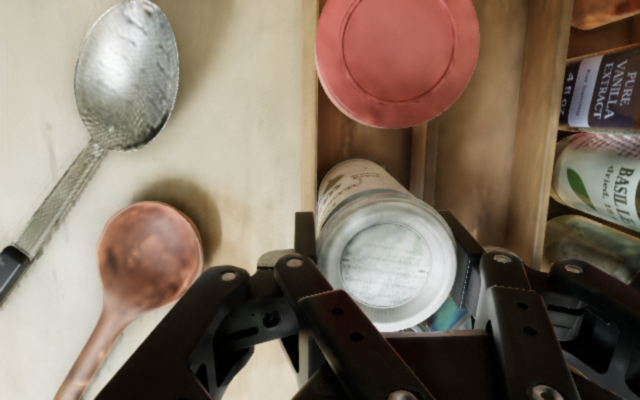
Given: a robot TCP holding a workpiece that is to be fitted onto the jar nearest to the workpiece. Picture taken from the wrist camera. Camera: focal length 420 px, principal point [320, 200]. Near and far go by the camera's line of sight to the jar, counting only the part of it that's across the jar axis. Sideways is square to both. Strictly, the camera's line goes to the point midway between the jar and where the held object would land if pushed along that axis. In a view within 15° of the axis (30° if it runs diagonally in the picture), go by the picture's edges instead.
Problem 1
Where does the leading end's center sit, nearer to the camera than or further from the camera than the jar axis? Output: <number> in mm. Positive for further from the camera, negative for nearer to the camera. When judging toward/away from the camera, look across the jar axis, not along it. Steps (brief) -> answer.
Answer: Leading end at [384, 262], jar at [379, 250]
Gap along the axis ≈ 19.0 mm
Pushed straight on, it lands at [377, 246]
Its miss has a component of 5.2 px nearer to the camera
Scale that way ≈ 2.44 px/mm
Offset = 5.2 / 2.44 = 2.1 mm
Answer: -2.1
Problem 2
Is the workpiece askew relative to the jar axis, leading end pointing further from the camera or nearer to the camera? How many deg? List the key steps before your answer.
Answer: Leading end at [384, 262]
10 mm back along its center line: [389, 275]
If it were straight, that would be at [388, 273]
The difference has a component of 2.2 px further from the camera
At about 2.91 px/mm, that's 2.2 / 2.91 = 0.8 mm
Its tail end leans asin(0.8 / 10) = 5° that way, so its leading end points nearer to the camera
Answer: 5° nearer
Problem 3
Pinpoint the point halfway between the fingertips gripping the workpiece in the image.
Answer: [369, 230]
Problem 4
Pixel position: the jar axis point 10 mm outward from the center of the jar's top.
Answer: [383, 259]
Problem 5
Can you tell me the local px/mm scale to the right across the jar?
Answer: 2.6
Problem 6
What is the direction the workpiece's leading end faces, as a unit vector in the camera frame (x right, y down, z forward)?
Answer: [-0.03, -0.26, 0.96]
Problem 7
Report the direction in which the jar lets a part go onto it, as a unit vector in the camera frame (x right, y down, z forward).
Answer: [0.01, -0.20, 0.98]
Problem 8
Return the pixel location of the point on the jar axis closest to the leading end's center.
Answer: [386, 268]
